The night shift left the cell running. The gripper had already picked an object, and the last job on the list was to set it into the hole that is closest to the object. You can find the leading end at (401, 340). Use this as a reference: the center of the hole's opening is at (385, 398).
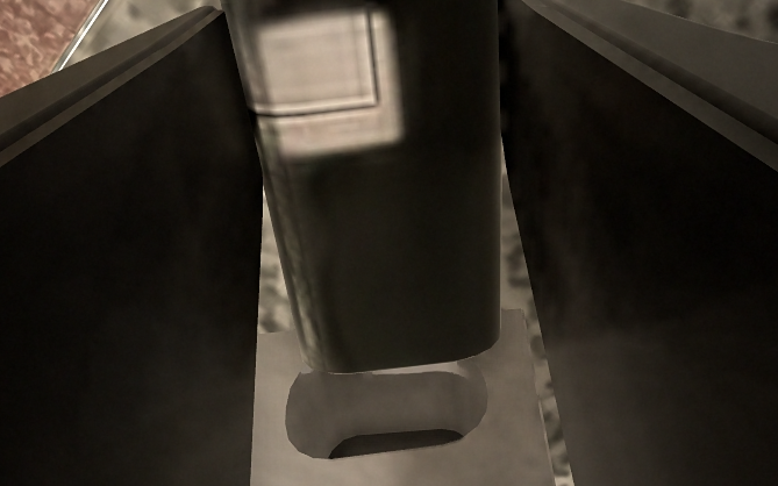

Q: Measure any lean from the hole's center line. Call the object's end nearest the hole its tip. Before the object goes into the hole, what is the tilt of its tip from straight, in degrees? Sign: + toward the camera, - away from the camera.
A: +19°

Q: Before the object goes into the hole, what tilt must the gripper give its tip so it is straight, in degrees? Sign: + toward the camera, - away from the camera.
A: -19°

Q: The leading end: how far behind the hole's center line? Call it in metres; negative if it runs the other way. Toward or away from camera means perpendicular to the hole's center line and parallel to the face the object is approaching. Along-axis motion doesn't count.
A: 0.000

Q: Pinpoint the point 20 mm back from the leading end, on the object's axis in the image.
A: (384, 196)

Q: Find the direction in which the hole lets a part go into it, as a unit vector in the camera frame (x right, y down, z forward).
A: [0.08, 0.58, 0.81]

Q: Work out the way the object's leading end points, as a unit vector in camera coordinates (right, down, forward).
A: [0.08, 0.81, 0.58]

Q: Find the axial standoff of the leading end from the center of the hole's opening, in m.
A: 0.014

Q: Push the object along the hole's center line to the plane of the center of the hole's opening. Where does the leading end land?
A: (409, 392)
